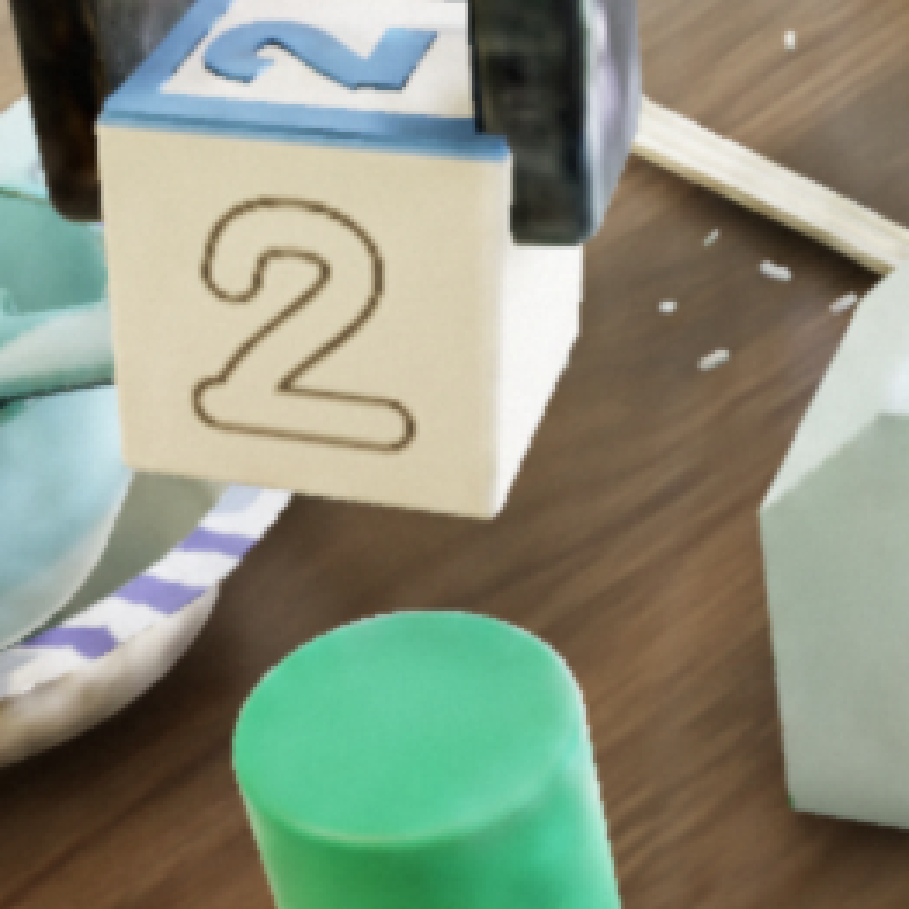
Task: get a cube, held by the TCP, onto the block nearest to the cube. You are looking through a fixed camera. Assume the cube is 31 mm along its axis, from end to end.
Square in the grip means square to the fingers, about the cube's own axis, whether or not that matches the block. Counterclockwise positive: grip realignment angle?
-2°
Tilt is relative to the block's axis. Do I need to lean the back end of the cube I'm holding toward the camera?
Yes.
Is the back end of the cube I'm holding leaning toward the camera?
No.
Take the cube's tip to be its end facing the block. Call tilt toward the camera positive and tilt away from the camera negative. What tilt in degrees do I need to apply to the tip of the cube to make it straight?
-3°
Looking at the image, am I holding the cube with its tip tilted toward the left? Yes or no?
Yes
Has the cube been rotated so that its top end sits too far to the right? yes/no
yes
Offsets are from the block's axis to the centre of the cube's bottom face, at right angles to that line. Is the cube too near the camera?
No
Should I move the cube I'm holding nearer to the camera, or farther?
I should move it nearer.
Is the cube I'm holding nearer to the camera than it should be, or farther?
It's farther than it should be.
